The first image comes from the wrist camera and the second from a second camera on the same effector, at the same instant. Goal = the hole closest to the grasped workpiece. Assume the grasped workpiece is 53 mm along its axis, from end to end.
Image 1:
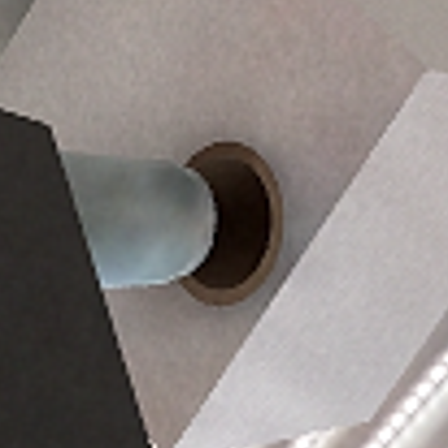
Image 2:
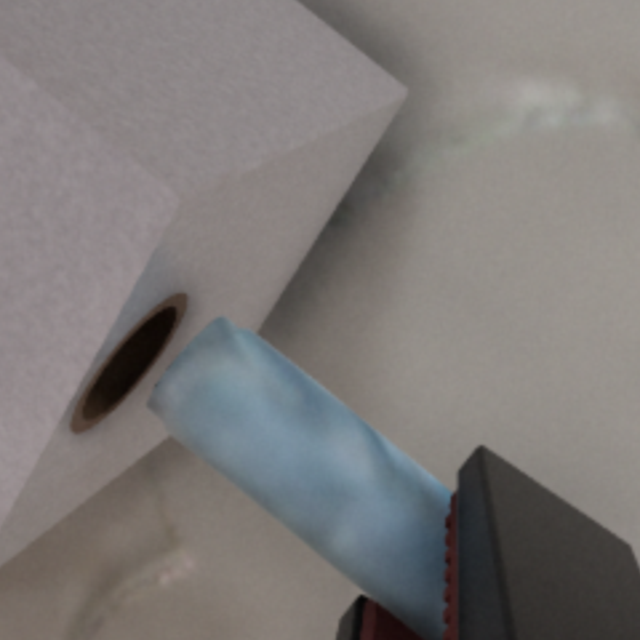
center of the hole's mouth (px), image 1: x=221, y=222
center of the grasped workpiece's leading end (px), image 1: x=176, y=220
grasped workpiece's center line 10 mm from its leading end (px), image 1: x=124, y=220
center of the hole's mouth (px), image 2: x=130, y=363
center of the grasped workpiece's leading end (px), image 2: x=182, y=359
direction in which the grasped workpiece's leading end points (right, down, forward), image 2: [-0.78, -0.63, -0.01]
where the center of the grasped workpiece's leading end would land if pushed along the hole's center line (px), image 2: x=154, y=337
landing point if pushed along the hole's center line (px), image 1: x=196, y=220
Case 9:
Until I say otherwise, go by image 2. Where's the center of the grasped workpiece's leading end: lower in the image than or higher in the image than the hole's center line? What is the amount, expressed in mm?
4 mm higher
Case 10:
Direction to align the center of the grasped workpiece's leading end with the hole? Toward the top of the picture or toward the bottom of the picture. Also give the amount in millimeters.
4 mm down
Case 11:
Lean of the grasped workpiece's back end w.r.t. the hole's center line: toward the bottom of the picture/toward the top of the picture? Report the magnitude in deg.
0.4 degrees down
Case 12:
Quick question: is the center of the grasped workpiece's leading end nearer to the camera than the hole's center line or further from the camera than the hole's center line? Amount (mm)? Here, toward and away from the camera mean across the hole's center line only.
1 mm further
